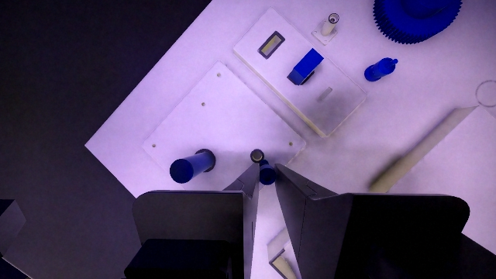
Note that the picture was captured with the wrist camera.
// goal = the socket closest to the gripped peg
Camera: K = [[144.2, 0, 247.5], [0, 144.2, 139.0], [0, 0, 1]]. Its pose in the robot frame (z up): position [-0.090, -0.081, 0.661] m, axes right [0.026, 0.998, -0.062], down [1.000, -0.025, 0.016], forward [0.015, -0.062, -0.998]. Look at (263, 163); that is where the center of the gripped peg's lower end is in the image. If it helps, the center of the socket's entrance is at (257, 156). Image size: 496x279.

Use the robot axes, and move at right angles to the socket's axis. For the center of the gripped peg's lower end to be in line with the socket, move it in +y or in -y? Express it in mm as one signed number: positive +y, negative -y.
-6

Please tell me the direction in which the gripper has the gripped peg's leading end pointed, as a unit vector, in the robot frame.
[-0.14, -0.03, -0.99]
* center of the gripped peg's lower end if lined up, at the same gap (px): (257, 156)

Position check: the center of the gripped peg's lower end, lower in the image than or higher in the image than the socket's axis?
lower

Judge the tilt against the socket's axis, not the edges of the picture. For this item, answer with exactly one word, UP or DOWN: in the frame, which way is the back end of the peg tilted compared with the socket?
DOWN

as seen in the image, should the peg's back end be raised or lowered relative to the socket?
it should be raised.

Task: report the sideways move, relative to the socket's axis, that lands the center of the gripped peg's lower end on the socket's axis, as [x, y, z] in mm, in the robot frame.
[-6.7, -5.8, 0.0]

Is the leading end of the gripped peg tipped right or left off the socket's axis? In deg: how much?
2 degrees left
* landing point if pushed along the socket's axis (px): (263, 163)
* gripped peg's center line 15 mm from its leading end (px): (265, 169)

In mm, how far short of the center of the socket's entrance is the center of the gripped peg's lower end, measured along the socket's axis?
Can't tell exactly when looking along the axis: probably 0 to 8 mm. A side view would help.
